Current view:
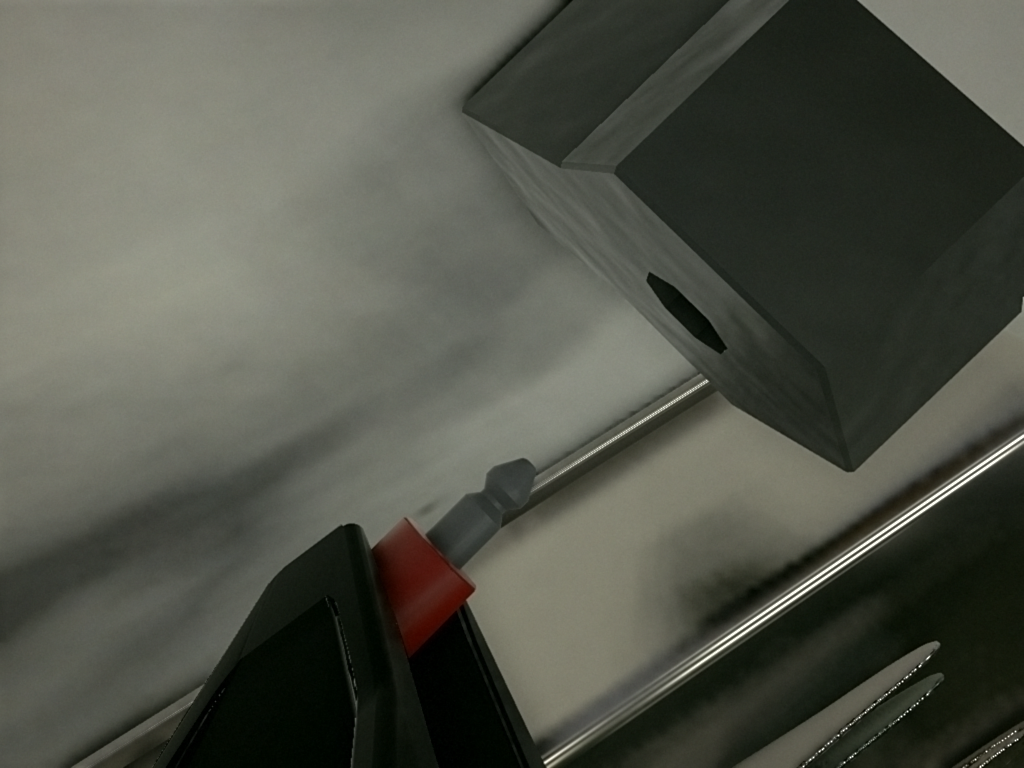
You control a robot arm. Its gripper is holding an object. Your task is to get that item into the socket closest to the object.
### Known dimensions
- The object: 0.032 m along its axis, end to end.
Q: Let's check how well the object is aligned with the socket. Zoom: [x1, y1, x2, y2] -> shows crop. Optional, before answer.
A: [260, 180, 830, 750]
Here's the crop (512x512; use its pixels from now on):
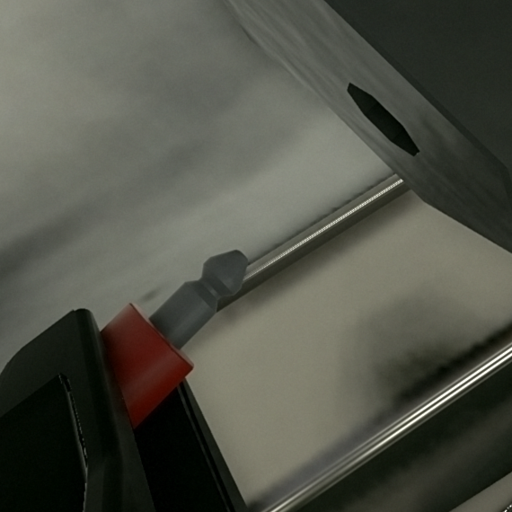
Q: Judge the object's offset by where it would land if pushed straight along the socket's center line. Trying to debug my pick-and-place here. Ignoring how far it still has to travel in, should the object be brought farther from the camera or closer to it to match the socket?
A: Closer
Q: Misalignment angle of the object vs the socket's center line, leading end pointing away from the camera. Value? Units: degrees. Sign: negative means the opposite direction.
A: 8.0
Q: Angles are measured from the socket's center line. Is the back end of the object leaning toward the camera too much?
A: Yes
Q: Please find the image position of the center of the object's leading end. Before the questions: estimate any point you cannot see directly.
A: (243, 254)
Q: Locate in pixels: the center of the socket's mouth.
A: (382, 120)
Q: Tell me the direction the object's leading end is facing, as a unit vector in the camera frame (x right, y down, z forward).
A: [0.71, -0.69, 0.14]
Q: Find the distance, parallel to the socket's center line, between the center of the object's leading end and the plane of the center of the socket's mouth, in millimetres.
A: 26 mm
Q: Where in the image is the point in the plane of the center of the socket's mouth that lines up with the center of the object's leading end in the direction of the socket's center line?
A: (378, 124)
